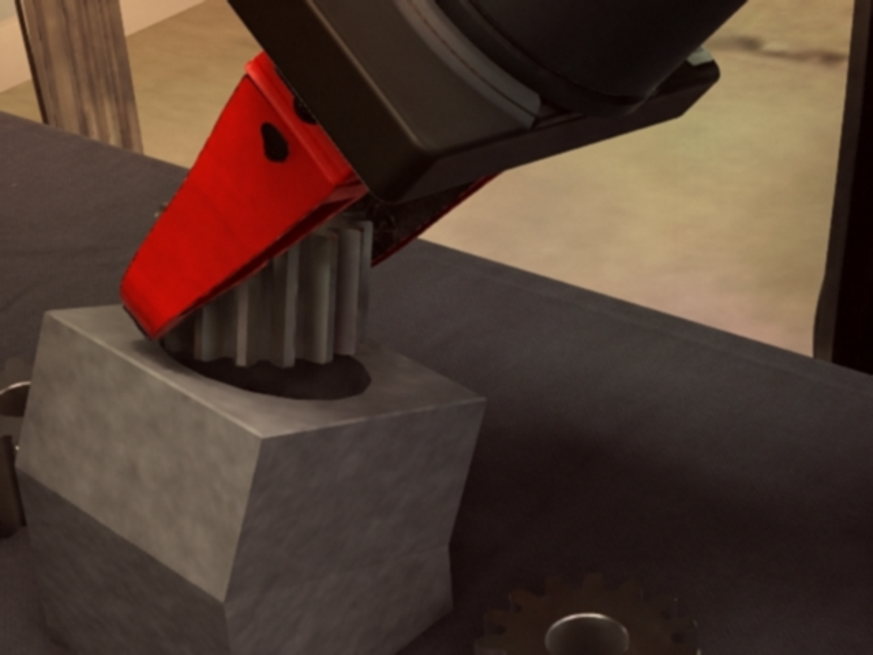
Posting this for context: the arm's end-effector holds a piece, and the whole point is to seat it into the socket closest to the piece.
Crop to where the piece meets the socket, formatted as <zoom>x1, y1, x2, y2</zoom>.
<zoom>20, 160, 490, 630</zoom>
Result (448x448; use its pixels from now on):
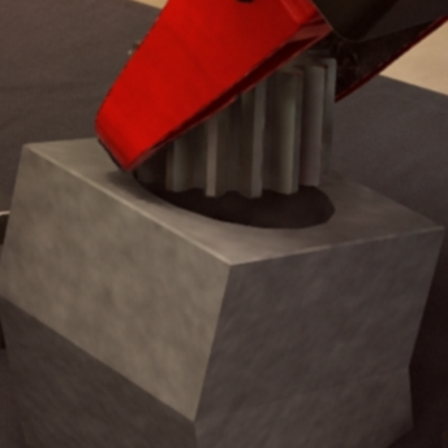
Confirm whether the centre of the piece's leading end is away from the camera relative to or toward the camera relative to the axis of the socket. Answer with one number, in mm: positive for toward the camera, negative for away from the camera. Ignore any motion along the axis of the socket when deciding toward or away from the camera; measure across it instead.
0
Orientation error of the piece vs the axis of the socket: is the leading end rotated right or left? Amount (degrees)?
Right, 10 degrees
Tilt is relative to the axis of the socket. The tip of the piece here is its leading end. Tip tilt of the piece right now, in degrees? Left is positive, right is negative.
-10°
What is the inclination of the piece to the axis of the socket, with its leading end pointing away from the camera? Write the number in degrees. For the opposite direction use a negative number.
-1
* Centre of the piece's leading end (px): (228, 168)
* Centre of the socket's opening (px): (233, 187)
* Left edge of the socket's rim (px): (131, 164)
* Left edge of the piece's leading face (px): (126, 162)
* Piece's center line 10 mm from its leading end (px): (230, 122)
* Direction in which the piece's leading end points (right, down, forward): [-0.06, 0.96, 0.28]
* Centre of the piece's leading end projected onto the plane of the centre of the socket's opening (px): (224, 186)
